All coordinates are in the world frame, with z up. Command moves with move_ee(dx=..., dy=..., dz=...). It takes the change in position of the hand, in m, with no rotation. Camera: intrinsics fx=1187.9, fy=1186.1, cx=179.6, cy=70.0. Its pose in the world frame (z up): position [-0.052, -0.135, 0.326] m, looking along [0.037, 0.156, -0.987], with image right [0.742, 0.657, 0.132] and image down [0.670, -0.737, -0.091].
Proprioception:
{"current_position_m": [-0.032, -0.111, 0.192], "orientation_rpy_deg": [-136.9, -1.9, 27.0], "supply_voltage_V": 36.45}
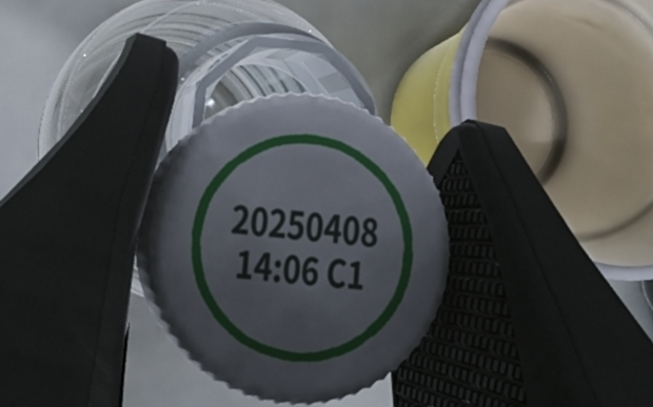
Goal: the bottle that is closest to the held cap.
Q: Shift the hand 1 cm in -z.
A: move_ee(dx=0.000, dy=0.000, dz=-0.010)
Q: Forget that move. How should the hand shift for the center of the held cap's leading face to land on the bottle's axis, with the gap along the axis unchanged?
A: move_ee(dx=-0.005, dy=0.014, dz=0.000)
